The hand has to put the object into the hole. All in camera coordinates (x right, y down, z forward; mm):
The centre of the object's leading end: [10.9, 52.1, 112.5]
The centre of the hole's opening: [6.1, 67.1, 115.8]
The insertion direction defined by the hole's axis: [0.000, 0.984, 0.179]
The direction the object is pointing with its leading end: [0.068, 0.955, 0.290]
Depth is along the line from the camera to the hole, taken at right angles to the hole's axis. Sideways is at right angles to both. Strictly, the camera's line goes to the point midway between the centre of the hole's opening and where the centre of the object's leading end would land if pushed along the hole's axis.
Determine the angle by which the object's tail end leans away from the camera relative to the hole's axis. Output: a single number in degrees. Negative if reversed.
-7
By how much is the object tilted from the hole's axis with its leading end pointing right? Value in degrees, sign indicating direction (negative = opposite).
3
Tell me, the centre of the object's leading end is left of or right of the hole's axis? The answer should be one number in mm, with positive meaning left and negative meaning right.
-4.7
